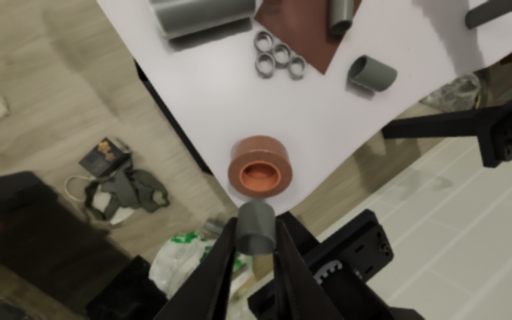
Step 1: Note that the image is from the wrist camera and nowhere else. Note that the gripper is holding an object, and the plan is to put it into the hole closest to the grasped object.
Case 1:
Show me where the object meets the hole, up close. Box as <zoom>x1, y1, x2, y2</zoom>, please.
<zoom>180, 170, 320, 310</zoom>
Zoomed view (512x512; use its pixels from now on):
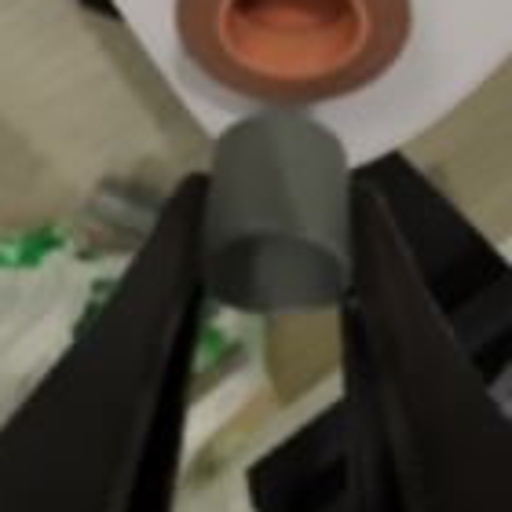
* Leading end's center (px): [279, 160]
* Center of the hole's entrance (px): [292, 27]
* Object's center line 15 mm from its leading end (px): [275, 234]
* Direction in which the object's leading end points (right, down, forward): [0.04, -0.53, 0.85]
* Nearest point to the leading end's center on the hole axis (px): [290, 127]
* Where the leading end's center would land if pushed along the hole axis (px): [282, 60]
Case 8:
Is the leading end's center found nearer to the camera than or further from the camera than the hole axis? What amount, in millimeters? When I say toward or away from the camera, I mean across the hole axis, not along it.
Further, 10.1 mm
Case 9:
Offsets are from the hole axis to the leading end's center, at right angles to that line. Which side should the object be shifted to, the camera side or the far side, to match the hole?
The camera side, 10.1 mm.
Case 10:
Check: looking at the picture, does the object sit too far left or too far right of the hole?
Too far left
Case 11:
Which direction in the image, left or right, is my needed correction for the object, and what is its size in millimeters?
Right, 1.9 mm
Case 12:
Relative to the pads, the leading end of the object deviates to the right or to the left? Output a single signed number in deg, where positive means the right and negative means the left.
0
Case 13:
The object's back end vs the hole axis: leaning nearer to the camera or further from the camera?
Nearer
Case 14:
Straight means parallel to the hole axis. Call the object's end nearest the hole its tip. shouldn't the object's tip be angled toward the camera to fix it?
yes
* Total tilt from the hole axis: 4°
